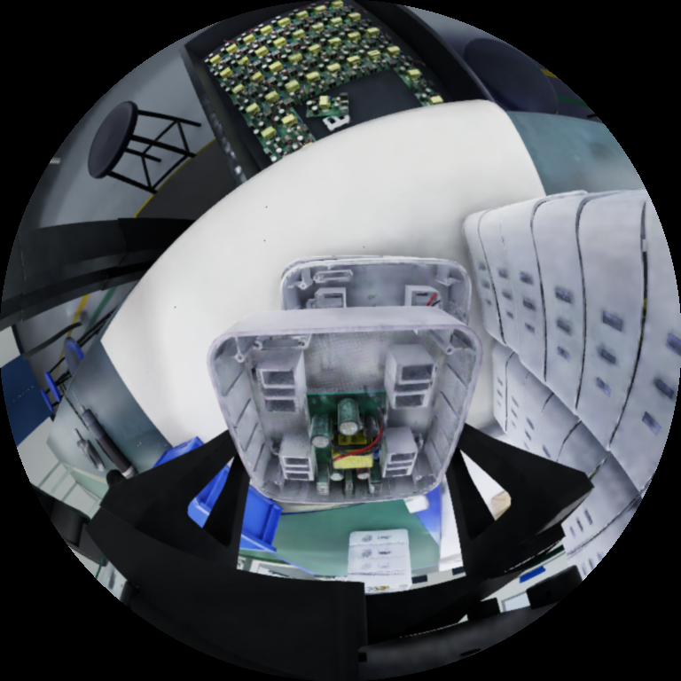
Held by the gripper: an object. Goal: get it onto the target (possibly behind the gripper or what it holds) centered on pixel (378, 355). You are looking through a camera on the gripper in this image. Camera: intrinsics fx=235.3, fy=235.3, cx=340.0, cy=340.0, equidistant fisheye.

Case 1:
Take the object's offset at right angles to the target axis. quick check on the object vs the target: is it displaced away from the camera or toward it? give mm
away from the camera, 16 mm
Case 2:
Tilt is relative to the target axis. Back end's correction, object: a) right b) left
b
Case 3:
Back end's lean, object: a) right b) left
a
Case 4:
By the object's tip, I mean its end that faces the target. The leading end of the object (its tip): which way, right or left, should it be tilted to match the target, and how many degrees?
Right, 5°
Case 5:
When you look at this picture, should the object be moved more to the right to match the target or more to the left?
right
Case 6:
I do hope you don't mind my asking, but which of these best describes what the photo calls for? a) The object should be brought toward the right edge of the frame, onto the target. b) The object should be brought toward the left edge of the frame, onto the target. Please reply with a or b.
a
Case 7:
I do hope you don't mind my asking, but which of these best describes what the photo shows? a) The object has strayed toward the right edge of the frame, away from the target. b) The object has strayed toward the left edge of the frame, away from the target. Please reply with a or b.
b
